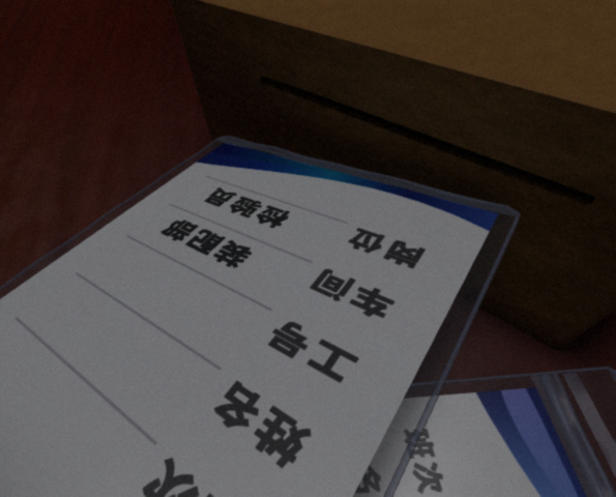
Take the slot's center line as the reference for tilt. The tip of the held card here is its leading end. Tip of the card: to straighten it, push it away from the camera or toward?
Toward

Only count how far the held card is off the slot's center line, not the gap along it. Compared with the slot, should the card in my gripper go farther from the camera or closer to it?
It should go closer to the camera.

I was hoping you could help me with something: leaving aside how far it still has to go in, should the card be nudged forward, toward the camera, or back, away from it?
forward

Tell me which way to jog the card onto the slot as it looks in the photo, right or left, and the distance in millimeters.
Right, 1.7 millimeters

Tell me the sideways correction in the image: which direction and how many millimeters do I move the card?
Right, 1.7 mm

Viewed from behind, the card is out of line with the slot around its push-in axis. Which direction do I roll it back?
Clockwise

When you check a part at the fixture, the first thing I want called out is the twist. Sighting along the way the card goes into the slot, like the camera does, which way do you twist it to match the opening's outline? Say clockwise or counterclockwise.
clockwise
